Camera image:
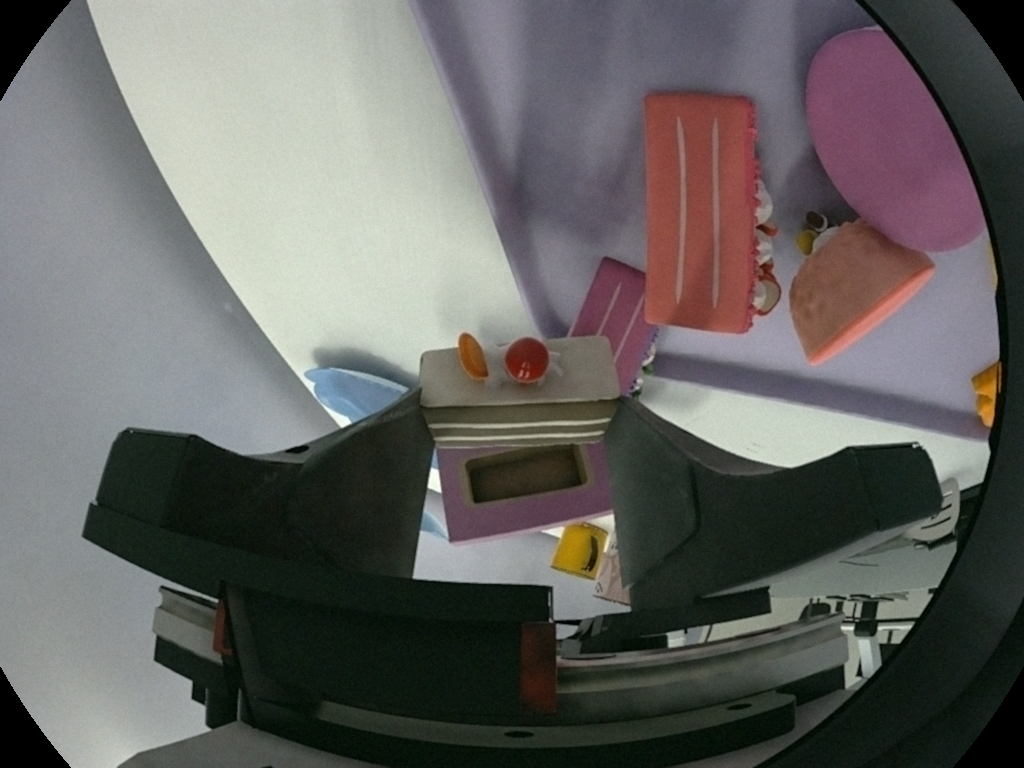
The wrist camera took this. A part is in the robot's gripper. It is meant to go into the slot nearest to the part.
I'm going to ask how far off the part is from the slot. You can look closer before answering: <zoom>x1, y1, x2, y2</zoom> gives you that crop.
<zoom>390, 310, 620, 540</zoom>
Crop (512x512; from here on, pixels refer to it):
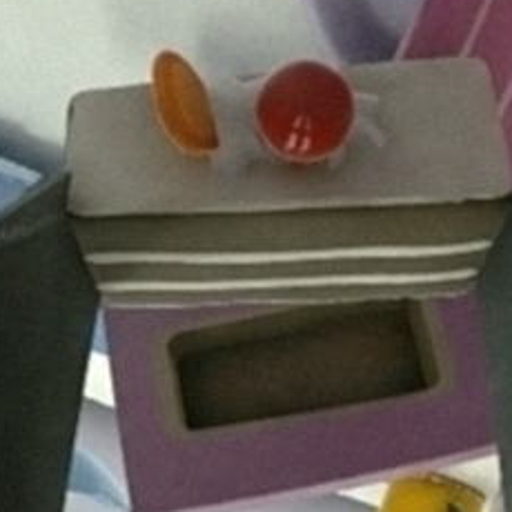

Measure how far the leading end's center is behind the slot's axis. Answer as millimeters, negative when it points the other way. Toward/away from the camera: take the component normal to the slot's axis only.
1.8

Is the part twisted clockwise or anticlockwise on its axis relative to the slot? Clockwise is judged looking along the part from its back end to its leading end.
Clockwise

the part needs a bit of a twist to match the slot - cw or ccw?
ccw

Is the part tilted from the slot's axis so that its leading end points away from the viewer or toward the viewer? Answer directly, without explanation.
Toward

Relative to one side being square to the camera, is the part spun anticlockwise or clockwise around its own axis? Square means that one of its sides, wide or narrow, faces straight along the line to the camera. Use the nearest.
Anticlockwise

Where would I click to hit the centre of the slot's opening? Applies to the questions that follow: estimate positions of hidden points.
(302, 360)

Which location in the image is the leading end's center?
(281, 240)

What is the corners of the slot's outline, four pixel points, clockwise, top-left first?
(163, 331), (415, 282), (443, 385), (181, 438)

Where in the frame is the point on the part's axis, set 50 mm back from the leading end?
(288, 71)

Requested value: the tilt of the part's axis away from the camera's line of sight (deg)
26°

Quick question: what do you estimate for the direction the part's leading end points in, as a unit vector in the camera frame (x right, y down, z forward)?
[-0.01, 0.51, 0.86]

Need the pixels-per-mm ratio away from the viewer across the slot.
3.8

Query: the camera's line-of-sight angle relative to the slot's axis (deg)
15°

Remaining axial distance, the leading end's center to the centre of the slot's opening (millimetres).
75.4 mm

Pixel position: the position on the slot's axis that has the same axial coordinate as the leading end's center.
(308, 249)

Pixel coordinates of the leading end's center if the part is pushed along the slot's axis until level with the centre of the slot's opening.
(283, 353)
